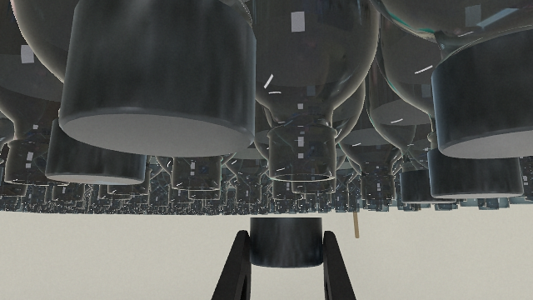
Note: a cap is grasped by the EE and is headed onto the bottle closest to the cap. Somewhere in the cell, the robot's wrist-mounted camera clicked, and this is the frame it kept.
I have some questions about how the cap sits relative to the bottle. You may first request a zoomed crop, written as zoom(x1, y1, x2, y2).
zoom(190, 110, 360, 280)
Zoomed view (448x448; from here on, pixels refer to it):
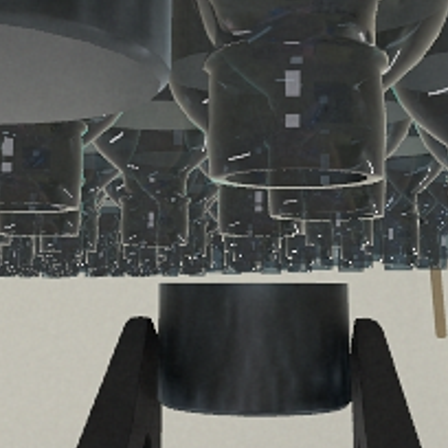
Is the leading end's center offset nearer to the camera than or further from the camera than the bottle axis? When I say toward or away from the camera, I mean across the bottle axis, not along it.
Further
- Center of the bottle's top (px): [296, 179]
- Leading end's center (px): [252, 283]
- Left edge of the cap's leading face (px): [159, 283]
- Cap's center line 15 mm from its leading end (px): [253, 388]
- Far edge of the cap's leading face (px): [255, 284]
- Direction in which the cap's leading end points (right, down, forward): [0.00, -0.98, 0.21]
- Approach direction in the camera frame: [0.01, -0.98, 0.21]
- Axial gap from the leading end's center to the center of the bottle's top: 14 mm
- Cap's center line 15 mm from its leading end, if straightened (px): [253, 388]
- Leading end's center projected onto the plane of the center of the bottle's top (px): [252, 186]
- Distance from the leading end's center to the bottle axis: 11 mm
